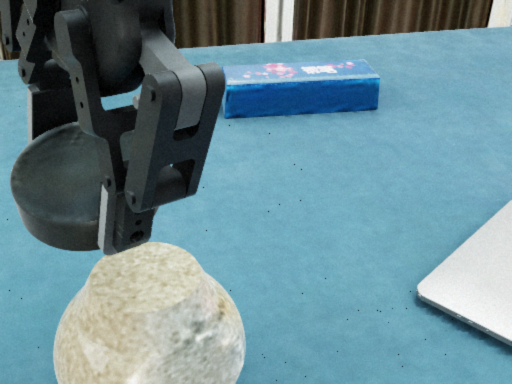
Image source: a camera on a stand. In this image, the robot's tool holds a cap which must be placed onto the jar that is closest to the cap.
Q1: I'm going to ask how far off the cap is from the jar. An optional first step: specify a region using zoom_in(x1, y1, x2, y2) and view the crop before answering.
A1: zoom_in(0, 94, 290, 384)
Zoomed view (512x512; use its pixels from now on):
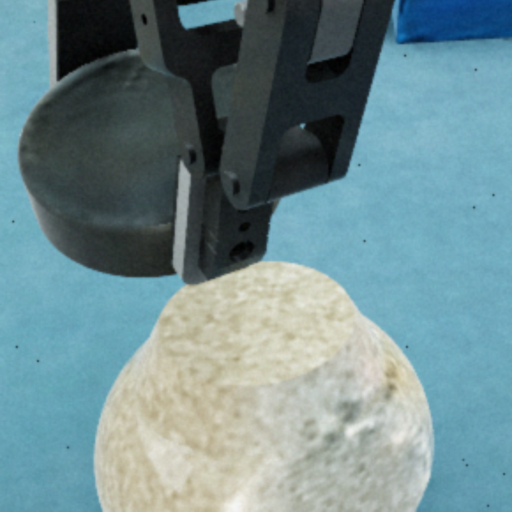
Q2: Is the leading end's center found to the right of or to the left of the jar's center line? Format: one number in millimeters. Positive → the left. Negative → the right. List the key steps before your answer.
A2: Leading end at (161, 180), jar at (257, 319)
Gap along the axis ≈ 41.1 mm
Pushed straight on, it lands at (176, 301)
Its miss has a component of 78.0 px to the left
Scale that way ≈ 3.63 px/mm
Offset = 78.0 / 3.63 = 21.5 mm
Answer: 21.5
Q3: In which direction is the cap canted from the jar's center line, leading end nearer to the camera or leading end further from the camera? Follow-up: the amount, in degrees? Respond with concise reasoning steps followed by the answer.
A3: If it were straight, the cap would be seen about 58° from end-on
It's seen about 43° from end-on
Its top leans 58 - 43 = 15° nearer to the camera, so its leading end points further from the camera
Answer: 15° further
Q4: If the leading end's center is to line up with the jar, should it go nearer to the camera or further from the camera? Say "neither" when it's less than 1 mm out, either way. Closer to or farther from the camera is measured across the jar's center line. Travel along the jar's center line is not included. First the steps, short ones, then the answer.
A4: Leading end at (161, 180), jar at (257, 319)
Gap along the axis ≈ 41.1 mm
Pushed straight on, it lands at (176, 301)
Its miss has a component of 27.0 px further from the camera
Scale that way ≈ 2.22 px/mm
Offset = 27.0 / 2.22 = 12.2 mm
Answer: nearer
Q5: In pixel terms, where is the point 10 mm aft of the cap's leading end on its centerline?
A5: (155, 154)
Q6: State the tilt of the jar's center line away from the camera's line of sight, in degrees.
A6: 51
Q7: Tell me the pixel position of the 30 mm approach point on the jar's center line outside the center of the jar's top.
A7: (249, 231)
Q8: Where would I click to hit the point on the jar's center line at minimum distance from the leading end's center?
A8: (247, 196)
